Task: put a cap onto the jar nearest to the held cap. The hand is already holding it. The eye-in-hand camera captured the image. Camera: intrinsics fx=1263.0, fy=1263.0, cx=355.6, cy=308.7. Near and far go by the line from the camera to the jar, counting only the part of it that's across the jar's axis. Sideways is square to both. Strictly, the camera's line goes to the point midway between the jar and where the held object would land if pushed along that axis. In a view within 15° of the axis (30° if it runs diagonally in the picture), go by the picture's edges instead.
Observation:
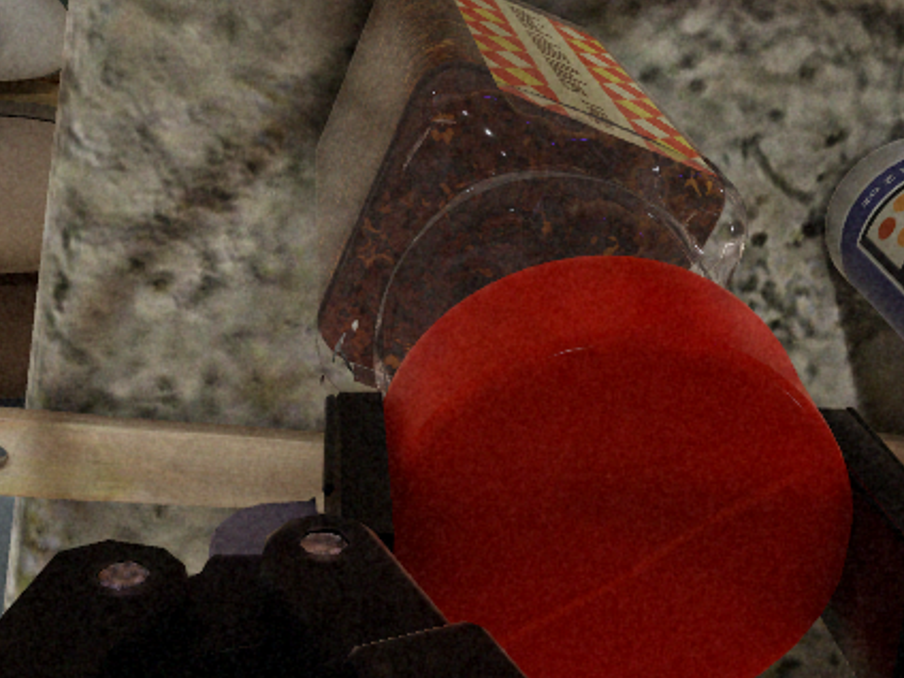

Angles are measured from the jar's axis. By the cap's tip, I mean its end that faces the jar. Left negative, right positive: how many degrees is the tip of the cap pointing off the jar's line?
2°
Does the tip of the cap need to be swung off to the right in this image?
No.
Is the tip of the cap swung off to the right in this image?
Yes.
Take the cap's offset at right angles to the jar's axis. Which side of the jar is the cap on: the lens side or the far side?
the far side
